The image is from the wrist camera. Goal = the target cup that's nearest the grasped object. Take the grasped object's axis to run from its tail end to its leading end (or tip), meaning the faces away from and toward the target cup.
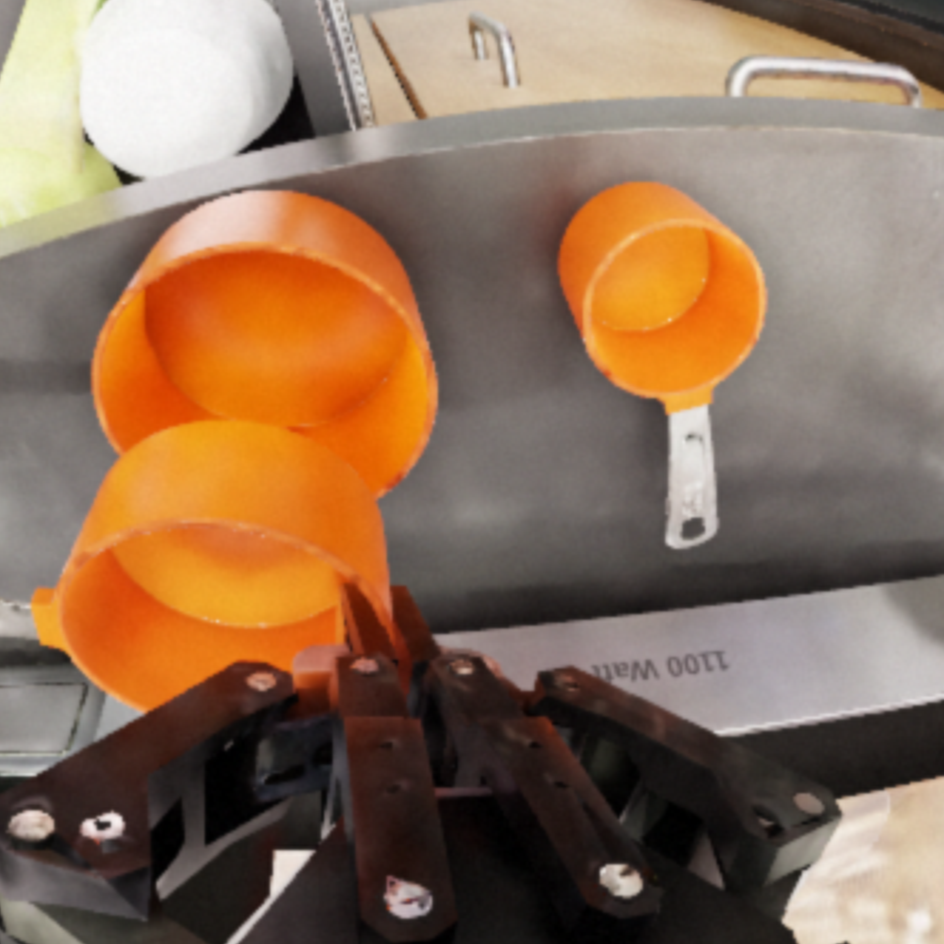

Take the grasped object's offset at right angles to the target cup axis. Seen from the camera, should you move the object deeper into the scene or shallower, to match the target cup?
Shallower
